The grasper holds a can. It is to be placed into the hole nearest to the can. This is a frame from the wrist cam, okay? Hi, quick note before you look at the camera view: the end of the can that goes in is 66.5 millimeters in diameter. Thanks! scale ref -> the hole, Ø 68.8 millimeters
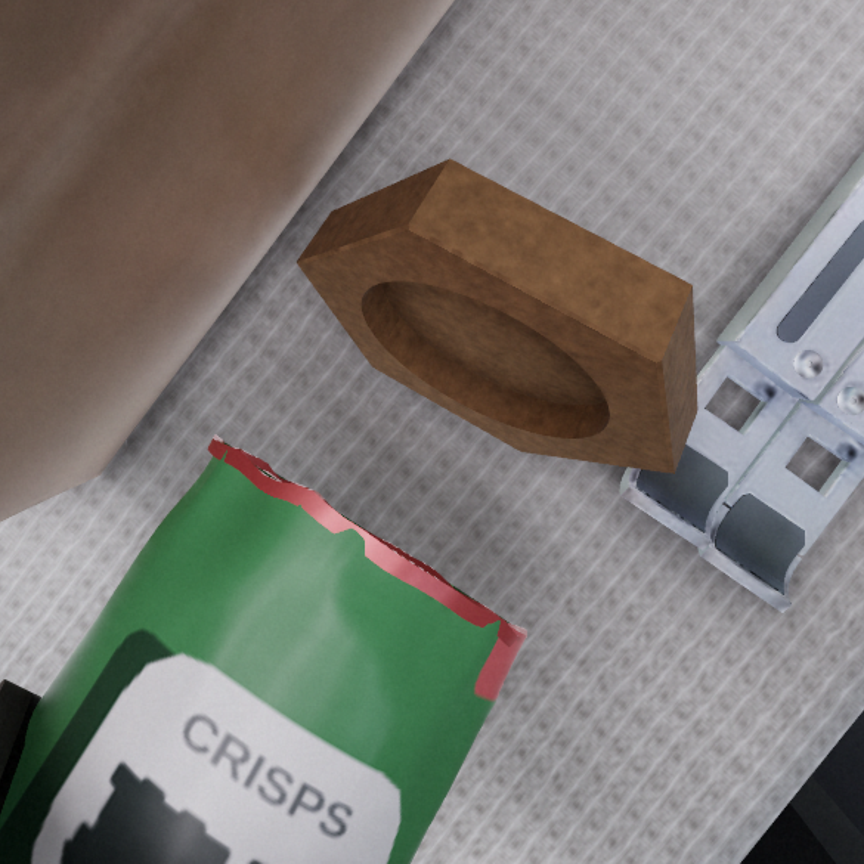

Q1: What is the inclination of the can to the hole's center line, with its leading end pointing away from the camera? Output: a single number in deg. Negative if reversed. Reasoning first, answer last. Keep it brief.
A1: If it were straight, the can would be seen about 84° from end-on
It's seen about 90° from end-on
Its back end leans 90 - 84 = 6° away from the camera, so its leading end points toward the camera
Answer: -6
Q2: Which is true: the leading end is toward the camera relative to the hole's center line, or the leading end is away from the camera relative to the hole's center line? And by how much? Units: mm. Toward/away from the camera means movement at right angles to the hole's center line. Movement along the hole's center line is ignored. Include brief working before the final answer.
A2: Leading end at [368, 523], hole at [477, 365]
Gap along the axis ≈ 51.0 mm
Pushed straight in, it lands at [486, 308]
Its miss has a component of 53.7 px toward the camera
Scale that way ≈ 1.68 px/mm
Offset = 53.7 / 1.68 = 32.0 mm
Answer: toward, 32.0 mm
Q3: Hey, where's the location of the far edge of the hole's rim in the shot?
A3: [456, 401]
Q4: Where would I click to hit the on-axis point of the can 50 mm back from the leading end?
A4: [214, 792]
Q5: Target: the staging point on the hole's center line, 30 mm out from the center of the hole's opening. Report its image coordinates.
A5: [422, 468]
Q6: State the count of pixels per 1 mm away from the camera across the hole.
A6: 1.4
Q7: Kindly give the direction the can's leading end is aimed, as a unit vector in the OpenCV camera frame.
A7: [0.52, -0.81, 0.27]
